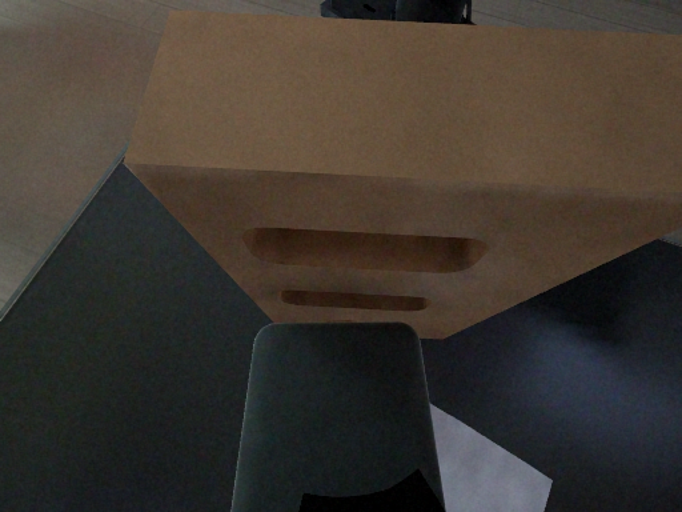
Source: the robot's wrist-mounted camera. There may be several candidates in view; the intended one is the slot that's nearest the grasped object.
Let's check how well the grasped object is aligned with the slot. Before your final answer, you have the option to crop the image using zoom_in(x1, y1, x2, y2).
zoom_in(110, 172, 450, 512)
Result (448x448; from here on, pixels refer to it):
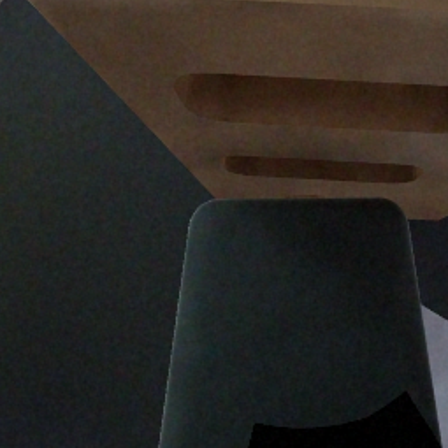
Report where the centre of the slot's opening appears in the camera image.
(320, 170)
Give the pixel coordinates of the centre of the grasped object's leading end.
(299, 207)
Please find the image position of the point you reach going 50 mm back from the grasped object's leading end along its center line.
(300, 382)
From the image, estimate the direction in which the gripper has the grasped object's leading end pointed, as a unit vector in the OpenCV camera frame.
[-0.01, -0.80, 0.59]
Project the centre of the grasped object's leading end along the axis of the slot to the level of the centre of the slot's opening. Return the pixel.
(301, 166)
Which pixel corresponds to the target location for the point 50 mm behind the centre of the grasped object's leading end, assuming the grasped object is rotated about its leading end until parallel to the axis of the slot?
(289, 381)
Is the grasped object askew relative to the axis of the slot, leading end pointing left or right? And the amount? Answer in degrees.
left, 4°
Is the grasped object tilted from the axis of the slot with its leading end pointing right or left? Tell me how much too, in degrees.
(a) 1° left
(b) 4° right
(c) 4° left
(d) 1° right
c
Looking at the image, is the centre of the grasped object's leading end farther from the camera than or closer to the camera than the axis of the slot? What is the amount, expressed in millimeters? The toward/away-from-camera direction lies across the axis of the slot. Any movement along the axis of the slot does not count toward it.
Can't tell exactly from this view: probably between 11 mm closer and 1 mm farther. I'd look again from closer, or from another side.
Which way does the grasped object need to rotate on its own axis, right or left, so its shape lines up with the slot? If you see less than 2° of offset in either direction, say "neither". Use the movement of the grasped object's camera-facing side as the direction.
neither
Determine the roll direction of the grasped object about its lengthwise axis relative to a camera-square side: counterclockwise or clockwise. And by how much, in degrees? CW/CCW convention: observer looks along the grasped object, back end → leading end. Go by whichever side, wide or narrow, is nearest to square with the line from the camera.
0°
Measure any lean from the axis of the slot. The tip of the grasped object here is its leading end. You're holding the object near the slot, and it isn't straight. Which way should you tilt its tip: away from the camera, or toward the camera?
toward
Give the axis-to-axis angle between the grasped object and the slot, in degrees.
17°
